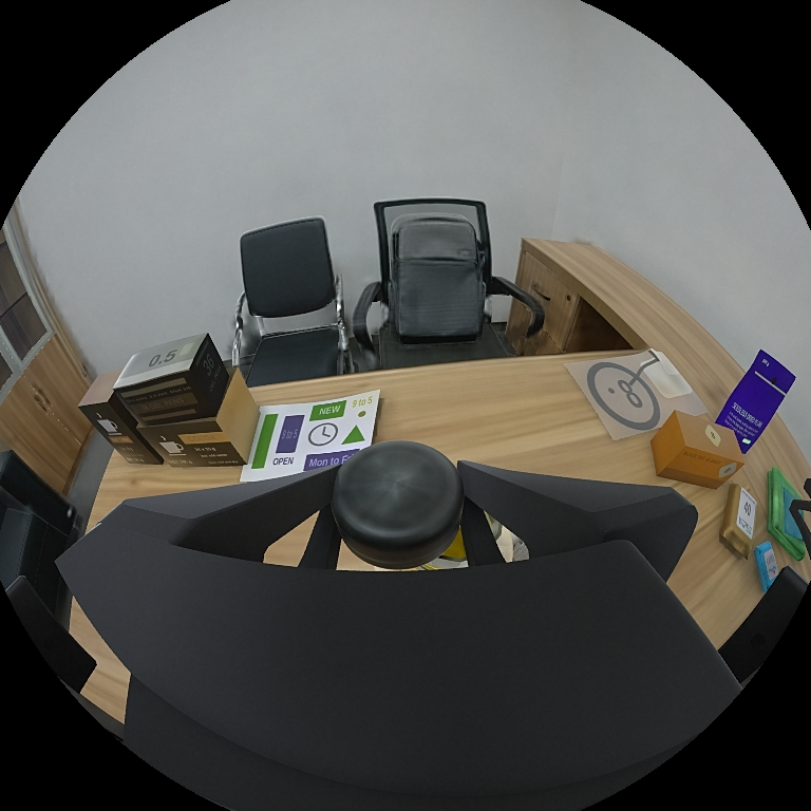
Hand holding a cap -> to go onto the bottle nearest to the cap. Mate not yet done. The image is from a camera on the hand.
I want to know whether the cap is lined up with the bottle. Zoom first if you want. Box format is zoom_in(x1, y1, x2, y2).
zoom_in(270, 370, 580, 680)
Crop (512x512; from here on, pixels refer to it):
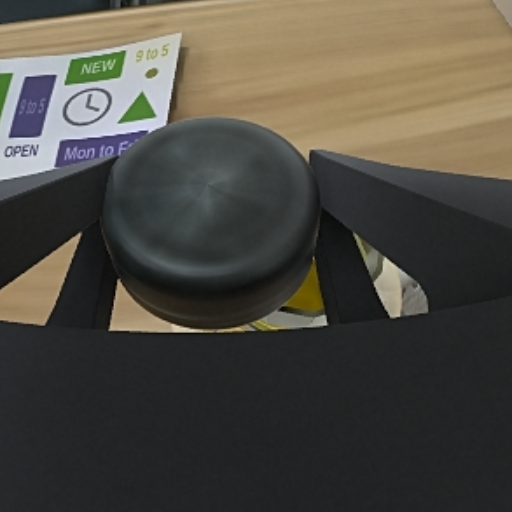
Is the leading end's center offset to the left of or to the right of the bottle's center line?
Left
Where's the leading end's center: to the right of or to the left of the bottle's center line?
Left
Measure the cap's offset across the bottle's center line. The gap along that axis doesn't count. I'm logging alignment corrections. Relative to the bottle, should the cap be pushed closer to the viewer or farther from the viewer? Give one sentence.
It should be pushed farther from the viewer.
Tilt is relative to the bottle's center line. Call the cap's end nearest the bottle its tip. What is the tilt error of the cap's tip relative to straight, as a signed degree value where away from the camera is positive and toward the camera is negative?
-11°
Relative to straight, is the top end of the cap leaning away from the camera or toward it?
It leans 11 degrees away from the camera.
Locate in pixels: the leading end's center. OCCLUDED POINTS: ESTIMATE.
(212, 239)
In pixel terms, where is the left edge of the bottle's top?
(226, 232)
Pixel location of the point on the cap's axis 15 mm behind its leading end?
(208, 195)
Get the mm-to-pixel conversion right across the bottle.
4.5
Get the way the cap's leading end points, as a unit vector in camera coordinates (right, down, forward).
[0.04, 0.81, 0.59]
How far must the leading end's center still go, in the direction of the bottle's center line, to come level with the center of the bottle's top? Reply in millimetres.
6.3 mm
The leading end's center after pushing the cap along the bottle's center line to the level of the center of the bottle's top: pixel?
(214, 250)
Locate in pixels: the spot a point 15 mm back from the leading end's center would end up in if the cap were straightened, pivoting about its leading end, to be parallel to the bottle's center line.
(209, 209)
